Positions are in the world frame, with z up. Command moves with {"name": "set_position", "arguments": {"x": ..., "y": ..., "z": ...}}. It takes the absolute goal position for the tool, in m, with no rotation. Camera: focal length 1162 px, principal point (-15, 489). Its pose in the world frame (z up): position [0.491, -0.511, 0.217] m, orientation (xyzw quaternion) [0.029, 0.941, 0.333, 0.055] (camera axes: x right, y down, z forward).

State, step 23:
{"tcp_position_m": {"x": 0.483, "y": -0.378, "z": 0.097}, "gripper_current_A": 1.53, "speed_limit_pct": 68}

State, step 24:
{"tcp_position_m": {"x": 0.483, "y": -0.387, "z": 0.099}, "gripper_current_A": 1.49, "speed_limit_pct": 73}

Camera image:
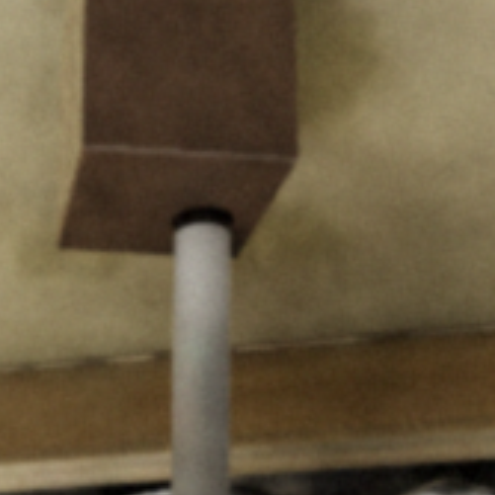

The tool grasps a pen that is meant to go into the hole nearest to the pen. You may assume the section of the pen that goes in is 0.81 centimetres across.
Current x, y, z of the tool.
{"x": 0.483, "y": -0.387, "z": 0.099}
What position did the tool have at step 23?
{"x": 0.483, "y": -0.378, "z": 0.097}
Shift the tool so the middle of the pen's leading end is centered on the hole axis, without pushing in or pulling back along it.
{"name": "set_position", "arguments": {"x": 0.483, "y": -0.387, "z": 0.099}}
